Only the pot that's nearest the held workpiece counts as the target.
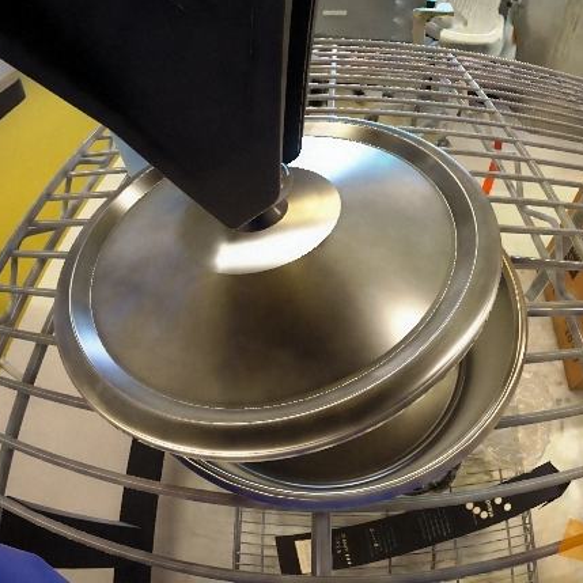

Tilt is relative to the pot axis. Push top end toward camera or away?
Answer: toward
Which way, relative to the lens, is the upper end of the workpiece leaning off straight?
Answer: Away from the lens
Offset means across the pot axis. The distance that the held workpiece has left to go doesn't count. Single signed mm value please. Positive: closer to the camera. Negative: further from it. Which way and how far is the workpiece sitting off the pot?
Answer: -6.3
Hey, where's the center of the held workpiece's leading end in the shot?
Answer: (260,227)
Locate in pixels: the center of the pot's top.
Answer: (319,273)
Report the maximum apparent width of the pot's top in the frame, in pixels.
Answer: 418 px
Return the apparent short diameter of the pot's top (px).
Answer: 352 px
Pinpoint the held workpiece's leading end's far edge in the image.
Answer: (263,140)
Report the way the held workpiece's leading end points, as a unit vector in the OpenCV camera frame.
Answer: [0.06, 0.70, 0.71]
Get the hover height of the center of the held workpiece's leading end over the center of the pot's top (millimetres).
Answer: 9.9 mm
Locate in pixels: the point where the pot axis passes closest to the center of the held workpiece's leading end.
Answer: (319,242)
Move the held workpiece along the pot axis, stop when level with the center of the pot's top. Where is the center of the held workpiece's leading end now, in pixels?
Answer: (265,258)
